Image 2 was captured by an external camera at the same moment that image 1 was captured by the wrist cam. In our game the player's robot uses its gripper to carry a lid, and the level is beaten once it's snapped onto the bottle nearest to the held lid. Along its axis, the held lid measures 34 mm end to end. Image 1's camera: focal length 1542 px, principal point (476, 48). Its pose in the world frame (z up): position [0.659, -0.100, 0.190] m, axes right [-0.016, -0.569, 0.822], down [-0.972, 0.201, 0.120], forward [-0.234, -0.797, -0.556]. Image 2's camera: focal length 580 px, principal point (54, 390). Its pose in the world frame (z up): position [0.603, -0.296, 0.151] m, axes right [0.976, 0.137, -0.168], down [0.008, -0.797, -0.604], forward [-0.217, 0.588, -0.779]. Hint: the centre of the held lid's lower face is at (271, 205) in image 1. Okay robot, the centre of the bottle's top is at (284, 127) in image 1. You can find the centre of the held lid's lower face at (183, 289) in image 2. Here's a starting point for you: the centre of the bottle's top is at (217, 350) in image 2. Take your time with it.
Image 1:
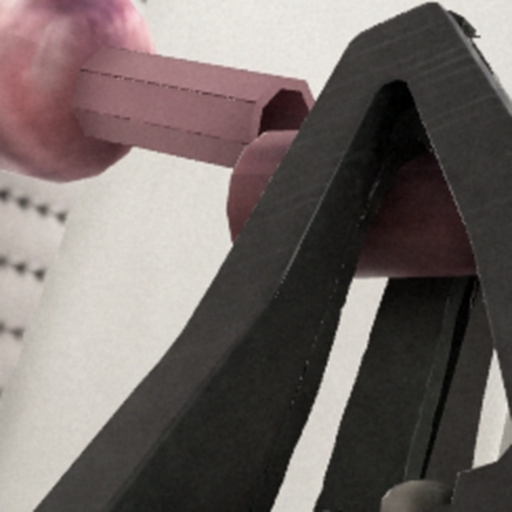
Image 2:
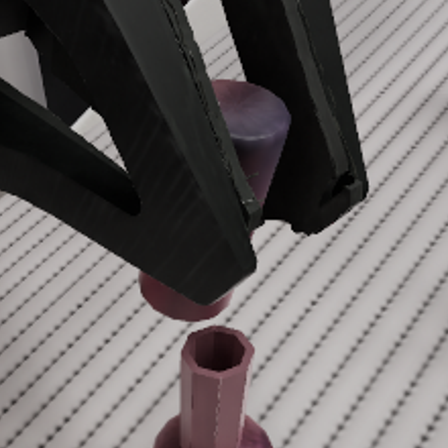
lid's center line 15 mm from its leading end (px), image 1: (380, 202)
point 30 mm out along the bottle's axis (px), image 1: (499, 169)
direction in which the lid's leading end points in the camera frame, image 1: [-0.84, 0.07, 0.54]
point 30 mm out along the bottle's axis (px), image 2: (228, 201)
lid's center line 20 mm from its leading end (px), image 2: (210, 195)
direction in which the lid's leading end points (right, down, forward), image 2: [-0.01, 0.55, 0.84]
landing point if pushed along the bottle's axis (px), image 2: (183, 313)
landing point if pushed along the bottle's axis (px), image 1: (232, 196)
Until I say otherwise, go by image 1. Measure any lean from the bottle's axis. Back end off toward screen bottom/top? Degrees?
Toward screen top, 11.2°
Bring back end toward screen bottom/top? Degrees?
Toward screen bottom, 11.2°
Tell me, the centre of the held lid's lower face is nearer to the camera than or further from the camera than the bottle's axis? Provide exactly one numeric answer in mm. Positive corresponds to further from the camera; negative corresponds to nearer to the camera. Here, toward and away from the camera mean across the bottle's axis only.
-6.2
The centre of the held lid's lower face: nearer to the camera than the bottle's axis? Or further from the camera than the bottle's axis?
nearer
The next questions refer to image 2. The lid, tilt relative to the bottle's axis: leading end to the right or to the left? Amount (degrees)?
10.9 degrees left
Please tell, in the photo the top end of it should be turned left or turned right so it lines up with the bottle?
left
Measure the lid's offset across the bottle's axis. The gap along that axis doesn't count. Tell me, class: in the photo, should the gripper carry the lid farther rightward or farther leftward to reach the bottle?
It should carry it farther rightward.
